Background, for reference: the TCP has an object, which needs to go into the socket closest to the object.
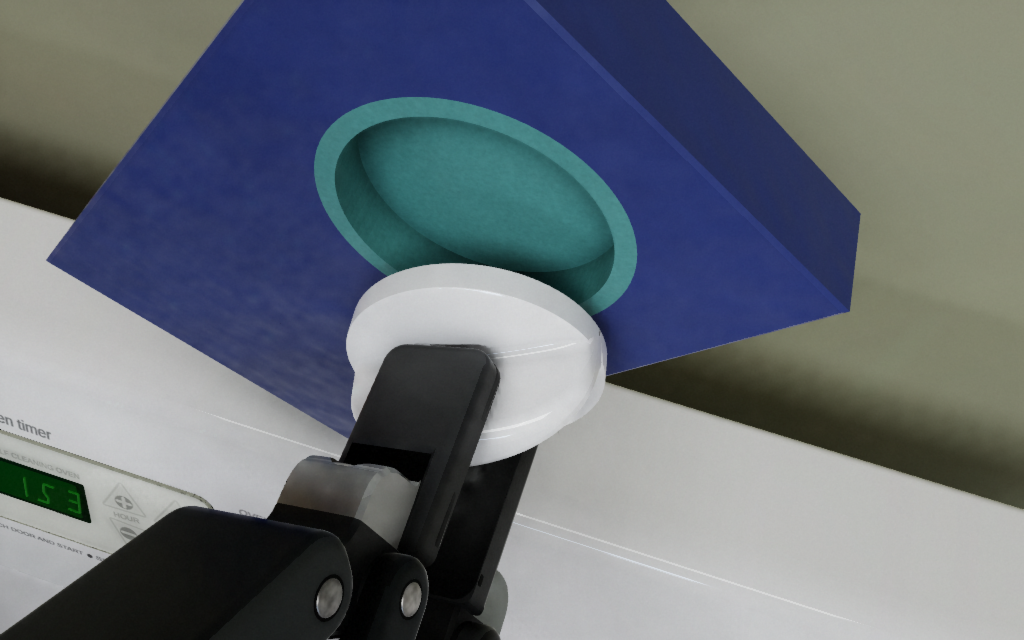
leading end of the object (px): [478, 347]
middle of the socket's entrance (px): [471, 228]
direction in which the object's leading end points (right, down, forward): [0.13, -0.79, 0.60]
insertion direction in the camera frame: [0.29, -0.81, 0.51]
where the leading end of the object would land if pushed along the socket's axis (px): [493, 310]
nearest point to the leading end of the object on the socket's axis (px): [454, 268]
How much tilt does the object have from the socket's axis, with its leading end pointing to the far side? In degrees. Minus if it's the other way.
+7
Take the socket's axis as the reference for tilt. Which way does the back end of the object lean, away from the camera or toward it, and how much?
Toward the camera, 7 degrees.
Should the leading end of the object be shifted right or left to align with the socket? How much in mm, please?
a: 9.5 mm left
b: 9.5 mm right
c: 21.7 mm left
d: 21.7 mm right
a
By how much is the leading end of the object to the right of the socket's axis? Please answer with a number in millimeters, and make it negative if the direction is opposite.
+9.5
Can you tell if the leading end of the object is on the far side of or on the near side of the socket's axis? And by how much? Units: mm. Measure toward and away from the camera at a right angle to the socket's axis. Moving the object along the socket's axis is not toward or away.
24.0 mm to the far side
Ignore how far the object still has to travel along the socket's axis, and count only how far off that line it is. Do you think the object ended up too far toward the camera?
No
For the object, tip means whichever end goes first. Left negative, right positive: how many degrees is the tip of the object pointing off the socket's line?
-8°
